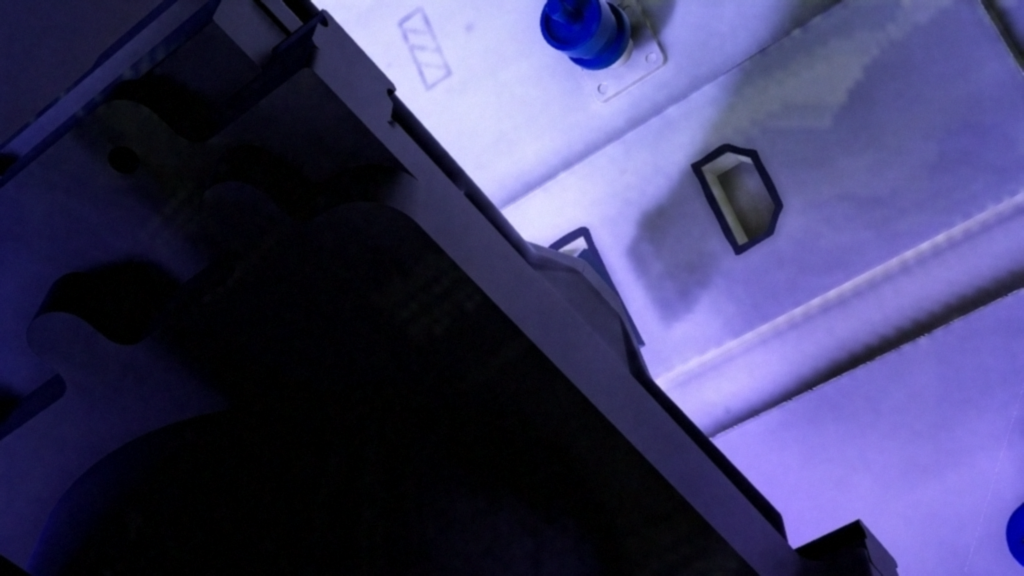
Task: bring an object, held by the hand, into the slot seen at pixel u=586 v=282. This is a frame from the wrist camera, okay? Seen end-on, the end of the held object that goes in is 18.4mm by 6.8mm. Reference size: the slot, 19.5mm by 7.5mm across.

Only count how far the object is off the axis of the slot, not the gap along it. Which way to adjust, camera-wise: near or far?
Far.
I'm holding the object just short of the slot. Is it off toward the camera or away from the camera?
It's off toward the camera.
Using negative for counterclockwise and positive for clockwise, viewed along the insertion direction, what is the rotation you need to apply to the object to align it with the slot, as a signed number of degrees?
+3°
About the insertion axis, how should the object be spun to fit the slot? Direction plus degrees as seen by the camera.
CW 3°
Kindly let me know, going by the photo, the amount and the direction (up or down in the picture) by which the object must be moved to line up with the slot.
Up, 5.0 mm
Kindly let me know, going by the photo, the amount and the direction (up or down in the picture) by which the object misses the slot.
Down, 5.0 mm
